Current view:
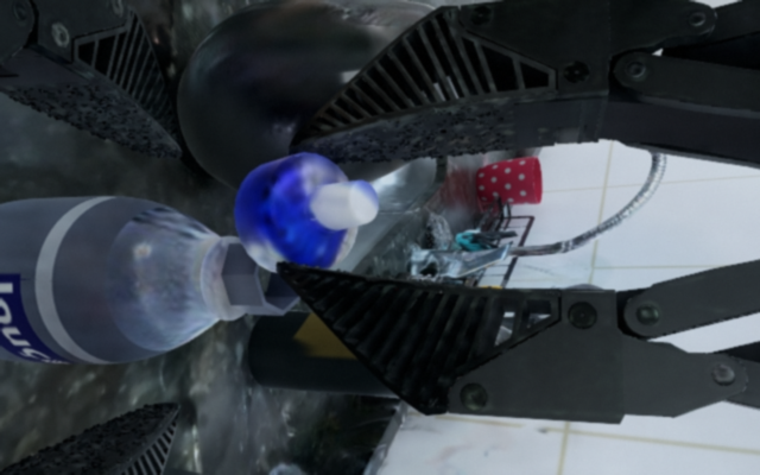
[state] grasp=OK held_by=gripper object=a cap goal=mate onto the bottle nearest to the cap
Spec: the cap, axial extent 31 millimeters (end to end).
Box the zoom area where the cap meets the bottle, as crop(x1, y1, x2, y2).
crop(150, 40, 500, 390)
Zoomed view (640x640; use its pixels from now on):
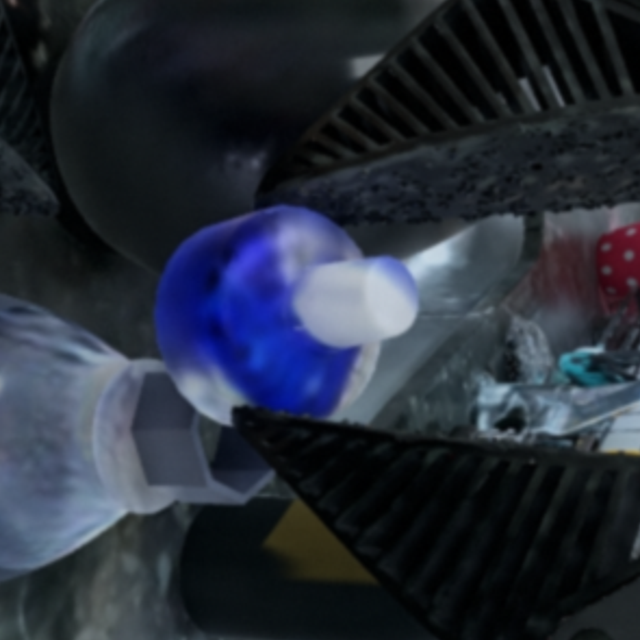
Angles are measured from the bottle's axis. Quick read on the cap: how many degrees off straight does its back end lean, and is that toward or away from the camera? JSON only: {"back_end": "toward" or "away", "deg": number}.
{"back_end": "toward", "deg": 15}
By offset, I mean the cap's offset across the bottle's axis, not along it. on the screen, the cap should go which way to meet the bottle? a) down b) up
a
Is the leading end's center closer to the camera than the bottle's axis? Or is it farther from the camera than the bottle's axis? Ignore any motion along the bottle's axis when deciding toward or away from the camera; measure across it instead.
Closer
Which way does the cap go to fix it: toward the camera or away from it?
Away from the camera, 10 mm.
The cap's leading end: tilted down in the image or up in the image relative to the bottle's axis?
Down
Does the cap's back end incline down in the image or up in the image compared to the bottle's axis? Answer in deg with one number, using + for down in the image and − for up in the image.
-4
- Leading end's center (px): (240, 325)
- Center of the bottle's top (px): (241, 425)
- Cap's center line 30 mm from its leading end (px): (388, 296)
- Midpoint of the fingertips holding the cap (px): (243, 318)
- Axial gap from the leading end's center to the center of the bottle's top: 8 mm
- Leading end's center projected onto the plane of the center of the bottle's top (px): (197, 328)
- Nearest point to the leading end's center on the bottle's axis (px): (283, 425)
